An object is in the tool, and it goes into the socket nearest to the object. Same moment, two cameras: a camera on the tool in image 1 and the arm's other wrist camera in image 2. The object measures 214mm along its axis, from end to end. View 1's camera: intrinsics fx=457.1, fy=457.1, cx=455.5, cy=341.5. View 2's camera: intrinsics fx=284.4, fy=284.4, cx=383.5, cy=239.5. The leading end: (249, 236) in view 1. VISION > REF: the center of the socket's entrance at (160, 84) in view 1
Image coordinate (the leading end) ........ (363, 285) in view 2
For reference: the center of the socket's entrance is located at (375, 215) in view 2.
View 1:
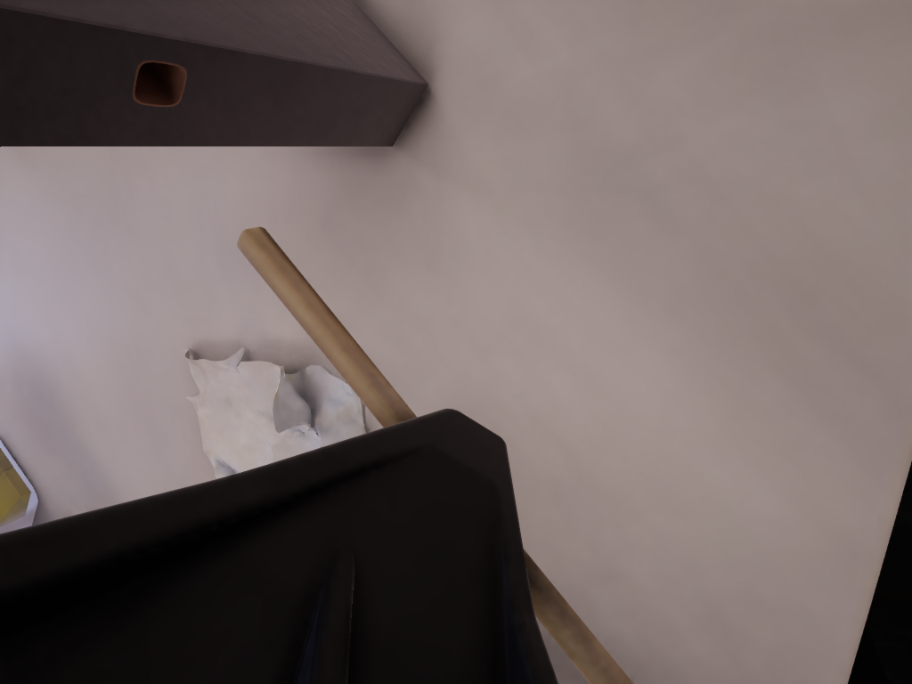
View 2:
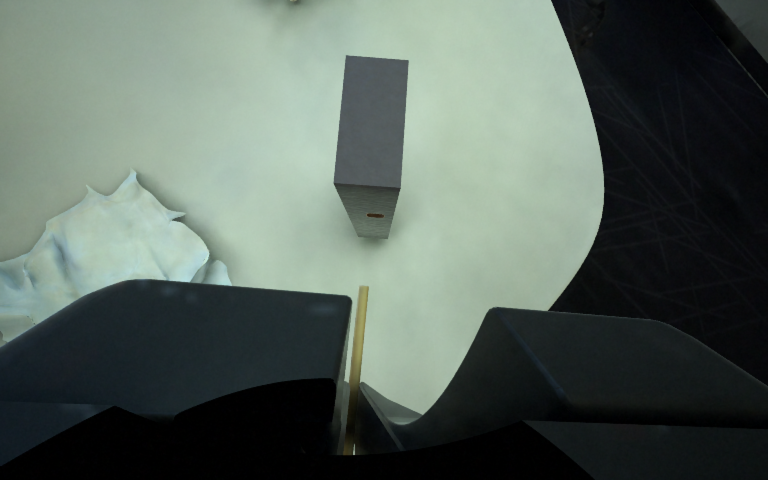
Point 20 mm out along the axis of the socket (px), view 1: (231, 172)
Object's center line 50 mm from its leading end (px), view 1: (453, 487)
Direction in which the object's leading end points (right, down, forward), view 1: [-0.64, -0.77, 0.07]
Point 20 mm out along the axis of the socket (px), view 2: (372, 260)
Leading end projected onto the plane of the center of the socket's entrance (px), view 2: (369, 213)
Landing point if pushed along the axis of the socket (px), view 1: (138, 96)

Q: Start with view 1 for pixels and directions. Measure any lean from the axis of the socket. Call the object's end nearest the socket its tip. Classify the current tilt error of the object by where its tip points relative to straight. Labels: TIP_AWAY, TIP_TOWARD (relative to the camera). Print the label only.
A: TIP_TOWARD

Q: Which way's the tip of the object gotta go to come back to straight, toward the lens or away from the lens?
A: Away

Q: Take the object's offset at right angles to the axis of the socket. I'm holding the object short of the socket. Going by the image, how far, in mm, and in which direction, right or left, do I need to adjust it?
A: 4.1 mm, right

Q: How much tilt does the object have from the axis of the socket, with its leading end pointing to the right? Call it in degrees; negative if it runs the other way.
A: 0

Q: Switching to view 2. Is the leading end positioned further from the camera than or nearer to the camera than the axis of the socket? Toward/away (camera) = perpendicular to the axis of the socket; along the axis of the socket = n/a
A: Nearer

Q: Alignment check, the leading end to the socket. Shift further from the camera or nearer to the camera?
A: Further
